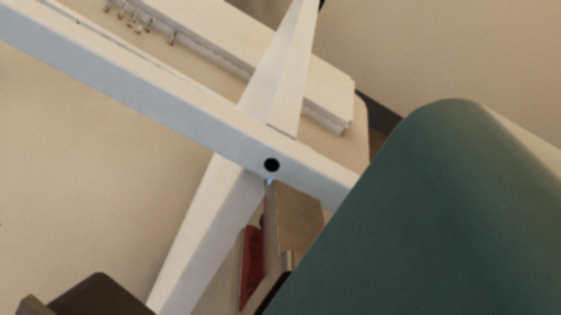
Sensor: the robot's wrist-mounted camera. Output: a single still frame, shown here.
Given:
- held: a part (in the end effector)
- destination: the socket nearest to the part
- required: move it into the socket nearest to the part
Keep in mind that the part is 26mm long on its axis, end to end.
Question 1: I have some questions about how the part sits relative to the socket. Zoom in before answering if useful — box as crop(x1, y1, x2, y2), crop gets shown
crop(220, 110, 330, 220)
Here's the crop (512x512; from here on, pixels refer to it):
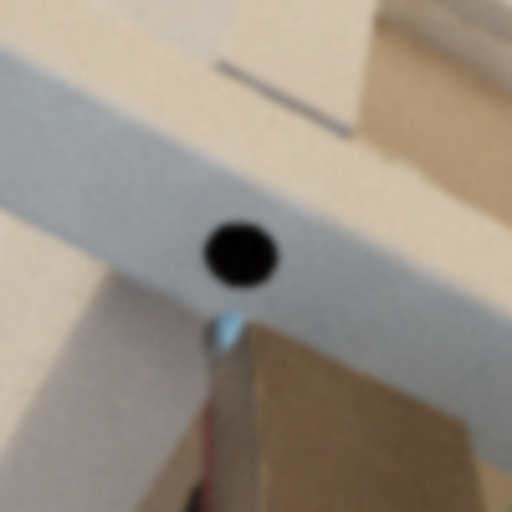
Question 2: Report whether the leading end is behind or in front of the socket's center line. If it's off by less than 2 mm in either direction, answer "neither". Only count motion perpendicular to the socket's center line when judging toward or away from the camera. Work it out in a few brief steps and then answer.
Leading end at (234, 333), socket at (241, 255)
Gap along the axis ≈ 17.4 mm
Pushed straight in, it lands at (258, 228)
Its miss has a component of 29.9 px toward the viewer
Scale that way ≈ 10.2 px/mm
Offset = 29.9 / 10.2 = 2.9 mm
Final answer: in front
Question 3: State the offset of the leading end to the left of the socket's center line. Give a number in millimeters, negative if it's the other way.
-0.9
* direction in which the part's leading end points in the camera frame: [-0.08, -0.48, 0.88]
